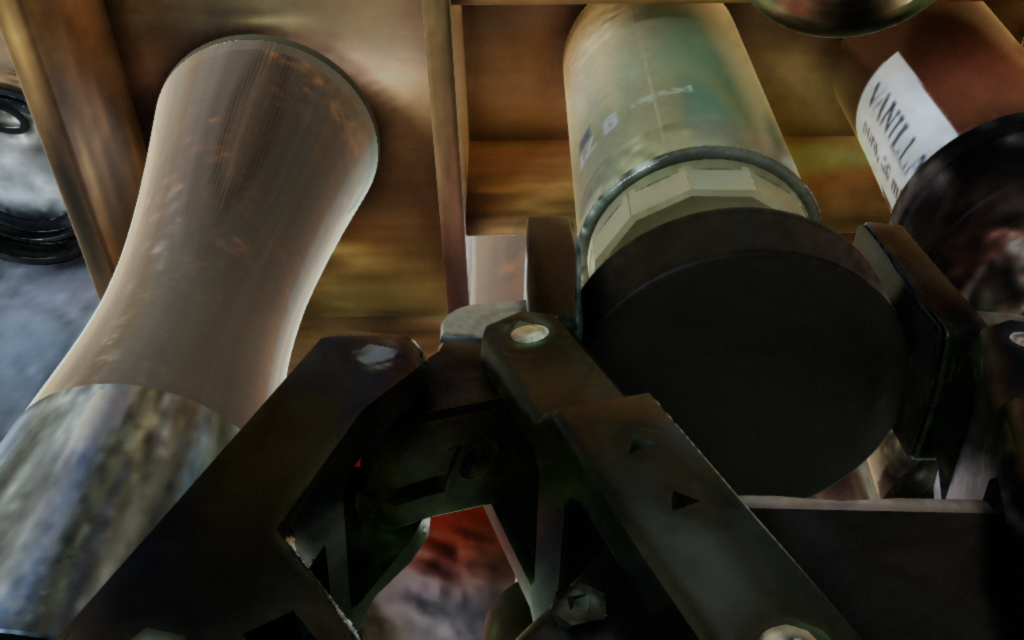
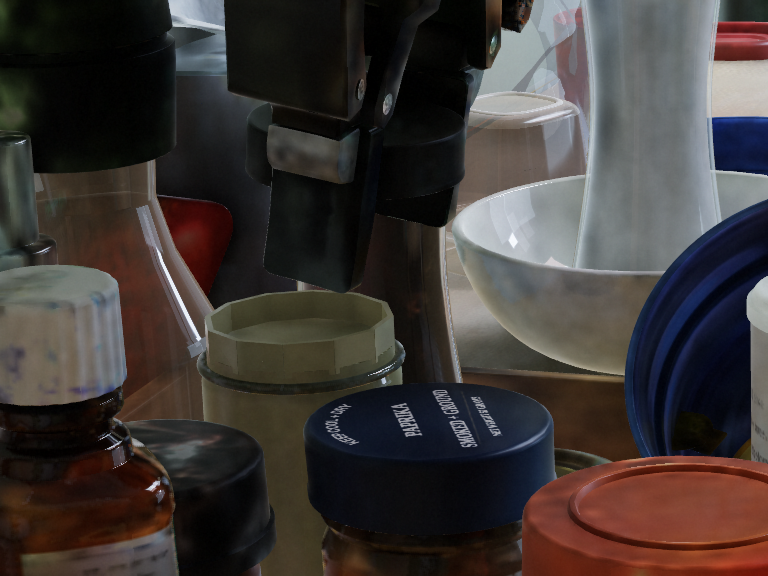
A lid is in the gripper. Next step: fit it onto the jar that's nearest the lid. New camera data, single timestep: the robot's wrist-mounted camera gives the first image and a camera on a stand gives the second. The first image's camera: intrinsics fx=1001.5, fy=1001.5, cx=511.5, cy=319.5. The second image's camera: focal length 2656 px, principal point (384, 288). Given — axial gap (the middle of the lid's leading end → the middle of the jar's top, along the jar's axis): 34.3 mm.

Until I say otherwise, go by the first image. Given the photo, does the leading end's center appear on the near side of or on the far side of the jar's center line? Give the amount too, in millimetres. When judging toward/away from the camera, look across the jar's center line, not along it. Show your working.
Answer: The first image: leading end at (722, 349), jar at (705, 285)
The second image: leading end at (355, 170), jar at (298, 316)
Let g be the gap along the axis, d the offset away from the first image's camera, and s the offset to the right in the first image
s ≈ 0.1 mm
In the first image it looks 10.2 mm out along the axis: 0.63 g + 0.78 d = 10.2
In the second image it looks 32.4 mm out along the axis: 0.96 g + 0.03 d - 0.28 s = 32.4
Solving: g = 34.2 mm, d = -14.6 mm
=> 14.6 mm to the near side
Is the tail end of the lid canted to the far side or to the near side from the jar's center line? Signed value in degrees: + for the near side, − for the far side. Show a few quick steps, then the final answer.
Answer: If it were straight, the lid would be seen about 42° from end-on
It's seen about 38° from end-on
Its tail end leans 42 - 38 = 4° to the near side, so its leading end points to the far side
=> +4
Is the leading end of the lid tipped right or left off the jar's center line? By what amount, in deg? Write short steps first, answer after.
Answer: Leading end at (722, 349)
10 mm back along its center line: (734, 390)
If it were straight, that would be at (732, 394)
The difference has a component of 2.1 px right
At about 6.97 px/mm, that's 2.1 / 6.97 = 0.3 mm
Its tail end leans asin(0.3 / 10) = 2° that way, so its leading end points left
=> 2° left
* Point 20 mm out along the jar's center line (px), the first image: (722, 355)
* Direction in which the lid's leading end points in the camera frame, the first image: [0.00, -0.57, 0.82]
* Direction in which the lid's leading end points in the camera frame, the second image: [-0.03, 0.95, 0.31]
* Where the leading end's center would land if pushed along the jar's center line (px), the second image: (361, 314)
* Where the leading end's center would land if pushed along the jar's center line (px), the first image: (691, 224)
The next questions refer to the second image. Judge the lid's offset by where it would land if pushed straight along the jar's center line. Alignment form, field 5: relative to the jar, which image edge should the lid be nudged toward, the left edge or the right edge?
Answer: Left edge
